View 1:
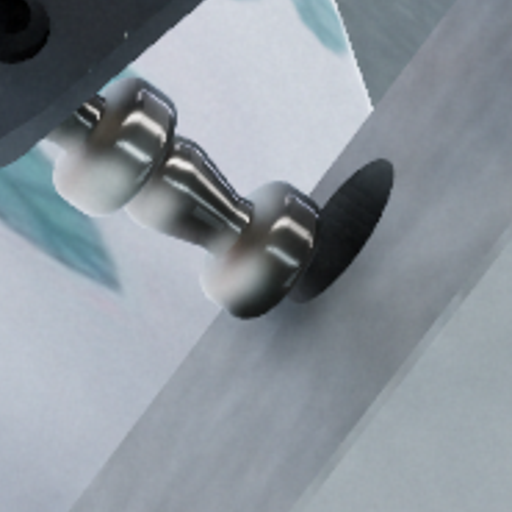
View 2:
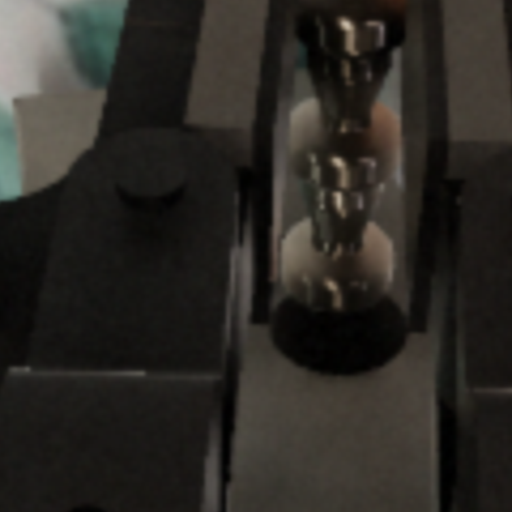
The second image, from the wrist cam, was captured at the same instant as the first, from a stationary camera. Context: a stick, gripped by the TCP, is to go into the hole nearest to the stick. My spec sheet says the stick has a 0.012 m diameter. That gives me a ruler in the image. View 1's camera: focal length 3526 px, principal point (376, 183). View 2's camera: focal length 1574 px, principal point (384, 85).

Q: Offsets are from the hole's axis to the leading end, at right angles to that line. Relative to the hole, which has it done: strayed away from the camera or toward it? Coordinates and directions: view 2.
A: away
